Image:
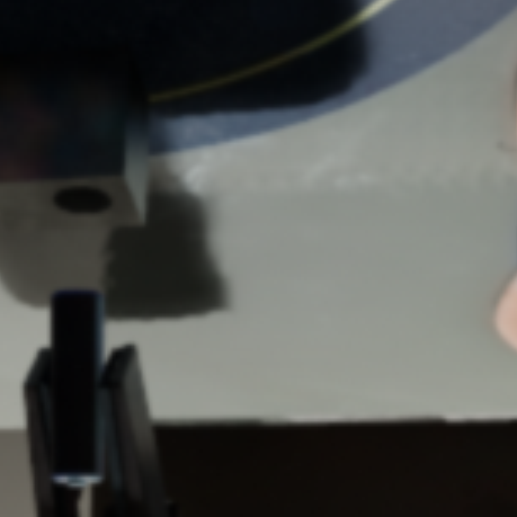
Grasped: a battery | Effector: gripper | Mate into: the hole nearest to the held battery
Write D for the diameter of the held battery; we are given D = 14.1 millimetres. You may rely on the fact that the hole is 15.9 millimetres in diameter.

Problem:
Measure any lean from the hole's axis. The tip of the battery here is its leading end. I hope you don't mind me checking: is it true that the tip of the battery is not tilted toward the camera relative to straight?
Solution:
No
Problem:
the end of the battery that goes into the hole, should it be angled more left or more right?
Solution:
right
